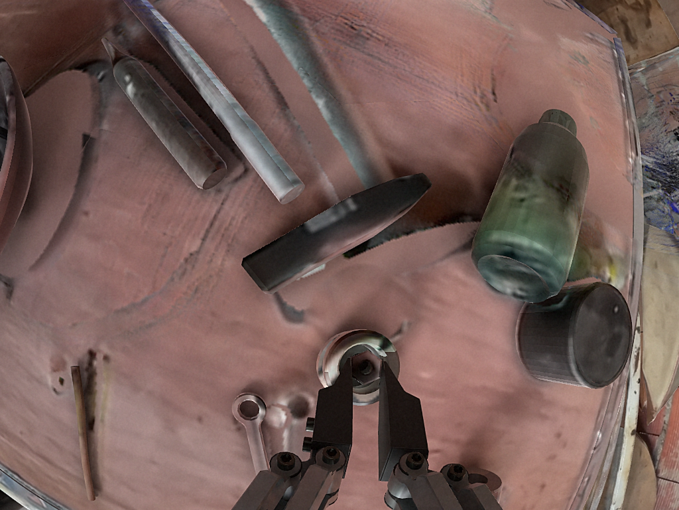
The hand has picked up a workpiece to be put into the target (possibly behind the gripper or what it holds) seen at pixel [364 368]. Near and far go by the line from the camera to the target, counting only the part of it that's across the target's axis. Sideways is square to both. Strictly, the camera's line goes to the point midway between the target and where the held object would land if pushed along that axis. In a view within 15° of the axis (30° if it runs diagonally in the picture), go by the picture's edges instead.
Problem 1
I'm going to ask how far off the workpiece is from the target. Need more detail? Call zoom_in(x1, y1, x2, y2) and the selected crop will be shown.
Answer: zoom_in(310, 310, 430, 430)
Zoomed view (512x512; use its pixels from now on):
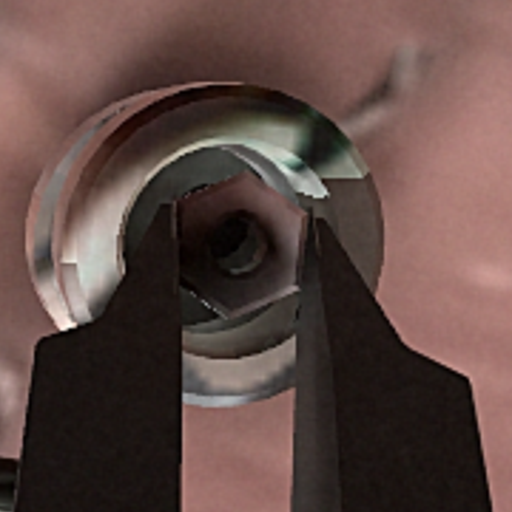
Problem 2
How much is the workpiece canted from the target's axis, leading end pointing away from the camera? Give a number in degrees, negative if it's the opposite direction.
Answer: 11
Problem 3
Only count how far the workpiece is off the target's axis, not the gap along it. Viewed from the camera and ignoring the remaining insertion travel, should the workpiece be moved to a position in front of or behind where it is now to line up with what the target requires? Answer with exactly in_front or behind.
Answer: behind
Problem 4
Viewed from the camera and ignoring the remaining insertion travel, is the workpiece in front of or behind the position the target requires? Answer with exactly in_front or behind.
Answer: in_front
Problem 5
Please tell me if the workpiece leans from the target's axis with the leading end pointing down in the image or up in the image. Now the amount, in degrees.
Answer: down, 2°
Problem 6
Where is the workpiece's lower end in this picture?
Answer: (230, 244)
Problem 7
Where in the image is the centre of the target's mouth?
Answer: (230, 249)
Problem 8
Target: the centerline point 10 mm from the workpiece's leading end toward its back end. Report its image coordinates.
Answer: (239, 245)
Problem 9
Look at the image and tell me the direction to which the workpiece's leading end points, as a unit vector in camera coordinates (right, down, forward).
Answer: [-0.03, 0.30, 0.95]
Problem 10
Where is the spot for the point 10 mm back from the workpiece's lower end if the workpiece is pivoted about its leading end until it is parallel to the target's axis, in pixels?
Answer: (253, 256)
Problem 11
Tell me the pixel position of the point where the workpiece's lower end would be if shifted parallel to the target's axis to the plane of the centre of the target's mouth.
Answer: (220, 239)
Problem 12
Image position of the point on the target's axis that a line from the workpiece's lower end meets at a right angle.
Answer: (240, 254)
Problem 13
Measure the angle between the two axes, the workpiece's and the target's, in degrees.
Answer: 11°
